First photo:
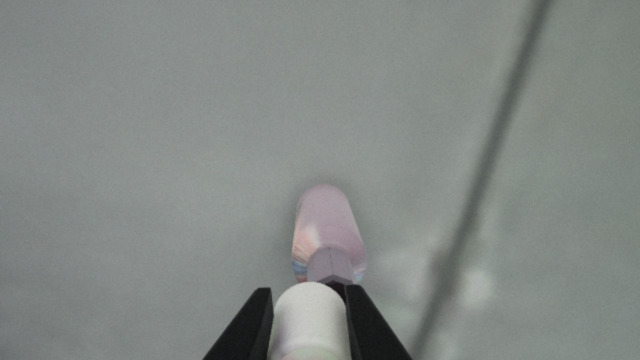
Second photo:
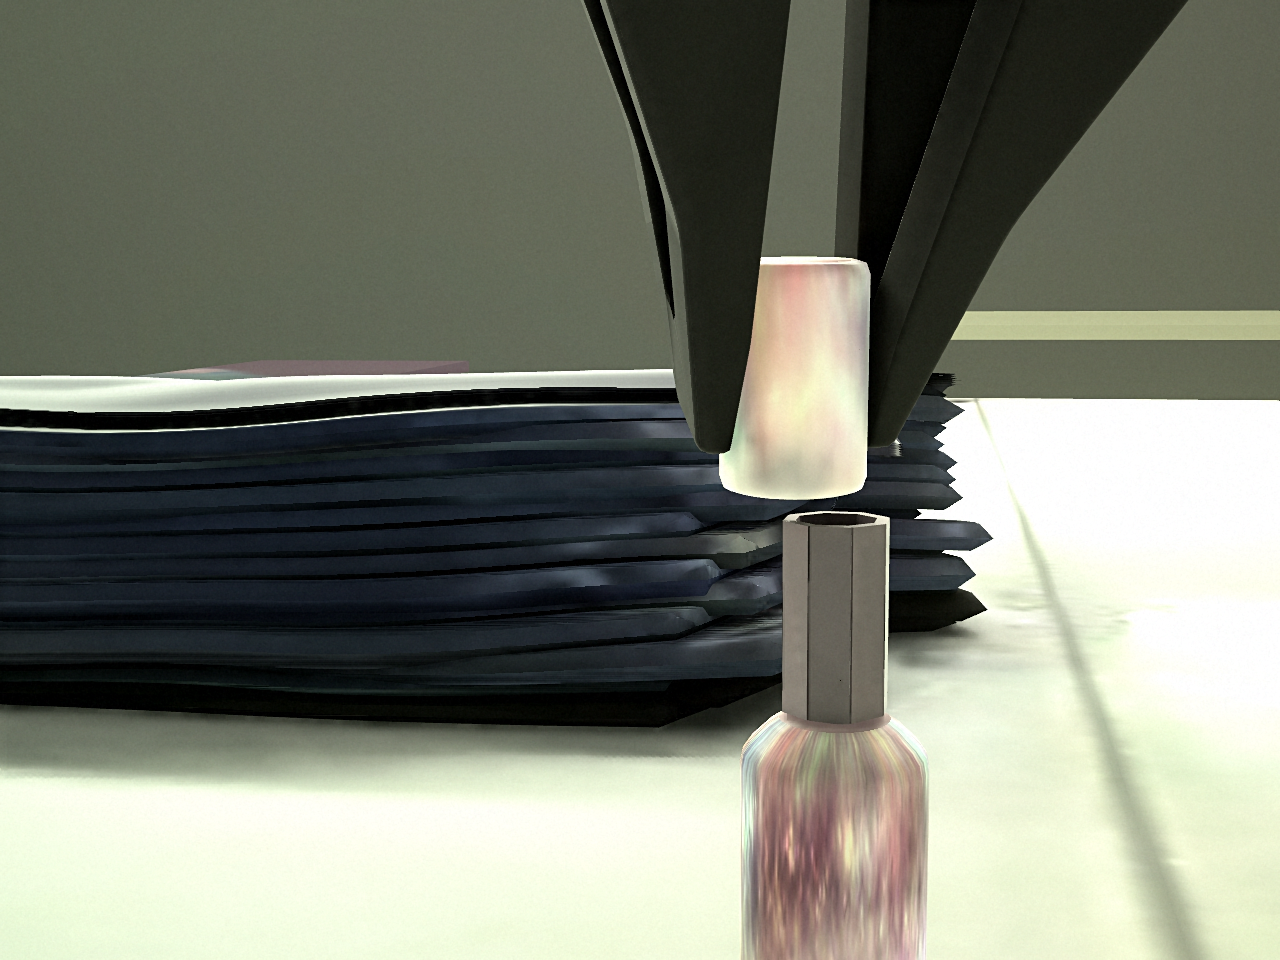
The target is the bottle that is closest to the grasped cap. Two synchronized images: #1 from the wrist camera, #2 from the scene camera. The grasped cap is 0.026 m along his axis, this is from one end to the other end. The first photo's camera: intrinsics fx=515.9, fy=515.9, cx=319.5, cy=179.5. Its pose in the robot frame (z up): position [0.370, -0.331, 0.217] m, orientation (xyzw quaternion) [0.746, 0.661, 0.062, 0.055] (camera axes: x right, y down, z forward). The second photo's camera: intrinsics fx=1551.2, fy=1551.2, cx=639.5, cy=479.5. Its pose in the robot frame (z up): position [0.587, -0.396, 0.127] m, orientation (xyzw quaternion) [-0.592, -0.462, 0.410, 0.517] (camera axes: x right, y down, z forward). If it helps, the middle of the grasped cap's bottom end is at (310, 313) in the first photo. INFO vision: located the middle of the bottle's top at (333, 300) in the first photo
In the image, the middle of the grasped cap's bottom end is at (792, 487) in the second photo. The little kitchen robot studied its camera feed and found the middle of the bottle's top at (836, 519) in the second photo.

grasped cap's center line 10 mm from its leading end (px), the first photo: (310, 335)
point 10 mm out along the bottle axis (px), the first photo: (335, 317)
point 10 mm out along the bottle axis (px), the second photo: (837, 433)
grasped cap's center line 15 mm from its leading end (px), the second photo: (793, 357)
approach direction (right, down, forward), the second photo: [0.01, 0.99, 0.13]
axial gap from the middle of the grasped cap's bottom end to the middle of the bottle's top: 4 mm
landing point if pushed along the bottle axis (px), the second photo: (792, 522)
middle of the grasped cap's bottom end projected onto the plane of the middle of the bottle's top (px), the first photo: (310, 306)
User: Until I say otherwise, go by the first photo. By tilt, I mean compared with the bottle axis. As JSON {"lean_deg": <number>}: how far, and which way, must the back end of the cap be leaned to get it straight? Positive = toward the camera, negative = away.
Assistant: {"lean_deg": 3}
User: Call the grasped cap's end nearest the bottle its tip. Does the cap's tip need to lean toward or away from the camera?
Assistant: It needs to lean away from the camera.
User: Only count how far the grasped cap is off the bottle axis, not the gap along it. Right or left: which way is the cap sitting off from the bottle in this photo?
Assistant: left
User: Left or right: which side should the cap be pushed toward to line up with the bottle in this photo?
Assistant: right
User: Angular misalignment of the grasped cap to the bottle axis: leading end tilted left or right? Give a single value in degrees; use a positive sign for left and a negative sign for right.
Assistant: -1
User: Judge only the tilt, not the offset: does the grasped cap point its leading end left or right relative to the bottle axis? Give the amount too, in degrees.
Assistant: 1 degree right
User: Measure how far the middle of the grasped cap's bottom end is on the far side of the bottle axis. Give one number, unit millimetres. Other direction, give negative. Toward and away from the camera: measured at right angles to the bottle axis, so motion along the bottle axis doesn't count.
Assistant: 1
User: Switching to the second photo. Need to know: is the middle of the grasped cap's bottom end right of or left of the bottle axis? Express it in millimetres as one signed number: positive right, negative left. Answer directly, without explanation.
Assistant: -5
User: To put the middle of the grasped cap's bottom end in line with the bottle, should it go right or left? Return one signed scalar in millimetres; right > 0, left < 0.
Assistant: 5
